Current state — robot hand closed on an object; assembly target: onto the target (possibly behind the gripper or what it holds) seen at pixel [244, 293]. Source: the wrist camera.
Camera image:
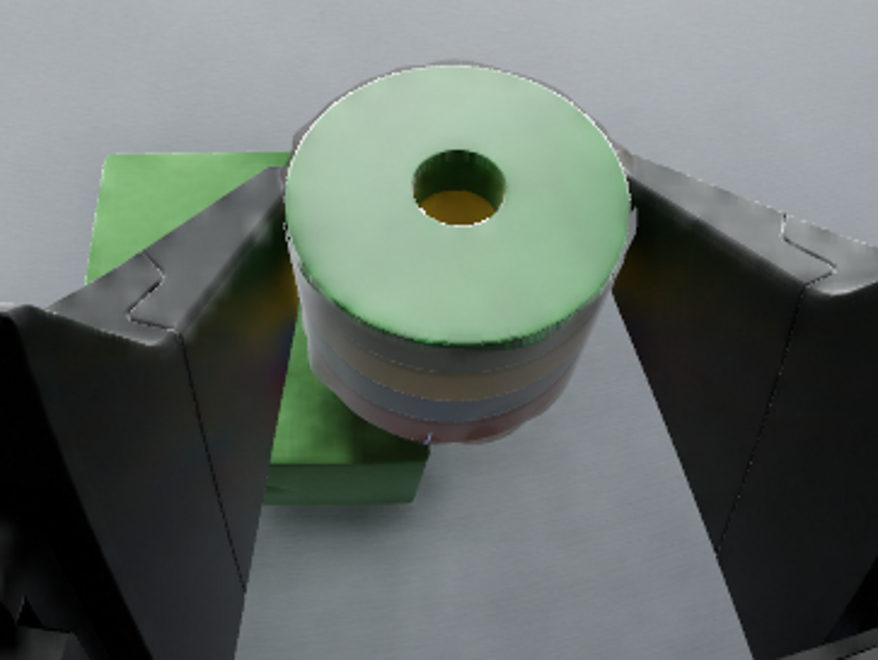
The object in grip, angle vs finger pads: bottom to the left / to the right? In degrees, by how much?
left, 0.2°
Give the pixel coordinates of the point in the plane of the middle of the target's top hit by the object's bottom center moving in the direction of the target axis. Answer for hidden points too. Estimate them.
[439, 341]
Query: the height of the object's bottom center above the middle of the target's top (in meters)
0.0139 m
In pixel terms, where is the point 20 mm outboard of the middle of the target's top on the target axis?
[225, 244]
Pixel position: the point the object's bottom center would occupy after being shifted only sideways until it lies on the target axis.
[231, 261]
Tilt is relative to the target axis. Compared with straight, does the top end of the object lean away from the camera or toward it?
away
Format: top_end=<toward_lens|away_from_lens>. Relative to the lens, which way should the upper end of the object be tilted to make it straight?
top_end=toward_lens
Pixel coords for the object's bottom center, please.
[445, 312]
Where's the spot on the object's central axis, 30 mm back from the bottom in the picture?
[456, 198]
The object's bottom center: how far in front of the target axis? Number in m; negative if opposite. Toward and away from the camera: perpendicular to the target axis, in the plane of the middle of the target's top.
0.0130
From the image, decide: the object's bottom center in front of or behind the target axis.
in front
